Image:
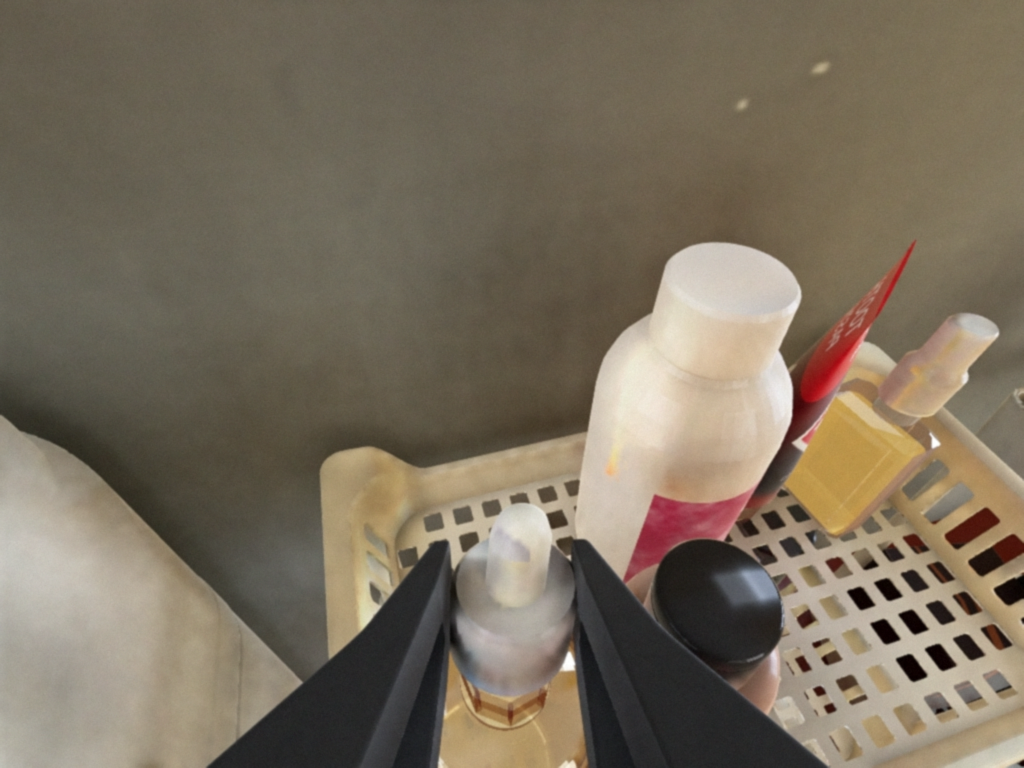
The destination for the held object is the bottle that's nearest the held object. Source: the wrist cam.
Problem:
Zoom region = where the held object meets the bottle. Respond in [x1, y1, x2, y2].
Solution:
[330, 418, 680, 768]
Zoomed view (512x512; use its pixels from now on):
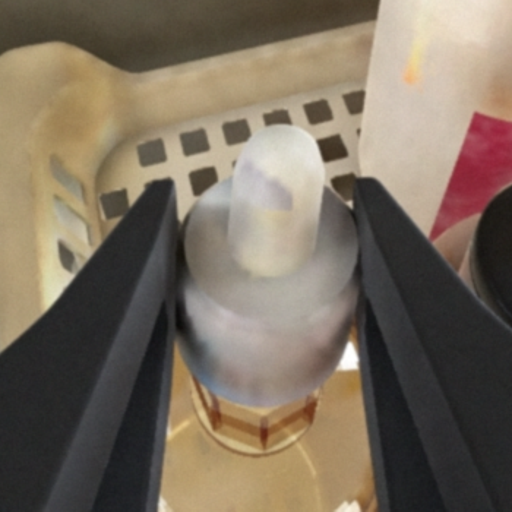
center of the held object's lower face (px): (262, 314)
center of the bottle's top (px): (258, 345)
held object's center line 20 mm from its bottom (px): (262, 224)
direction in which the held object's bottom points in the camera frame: [0.00, 0.82, 0.57]
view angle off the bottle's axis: 17 degrees
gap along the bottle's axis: 3.2 mm
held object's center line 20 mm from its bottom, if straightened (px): (263, 255)
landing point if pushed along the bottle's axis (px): (262, 322)

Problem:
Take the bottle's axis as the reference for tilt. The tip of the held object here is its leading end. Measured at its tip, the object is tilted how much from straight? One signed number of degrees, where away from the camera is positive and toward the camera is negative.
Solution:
-11°

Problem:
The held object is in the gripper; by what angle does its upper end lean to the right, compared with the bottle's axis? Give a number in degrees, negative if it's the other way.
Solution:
0

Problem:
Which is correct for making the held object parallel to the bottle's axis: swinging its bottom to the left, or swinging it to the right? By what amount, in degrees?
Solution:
0 degrees

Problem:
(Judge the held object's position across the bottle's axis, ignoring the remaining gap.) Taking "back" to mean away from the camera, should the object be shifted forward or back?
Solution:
forward

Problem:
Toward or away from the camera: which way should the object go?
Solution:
Toward the camera

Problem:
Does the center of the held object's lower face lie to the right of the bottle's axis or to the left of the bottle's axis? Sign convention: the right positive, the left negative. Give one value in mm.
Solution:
0.5
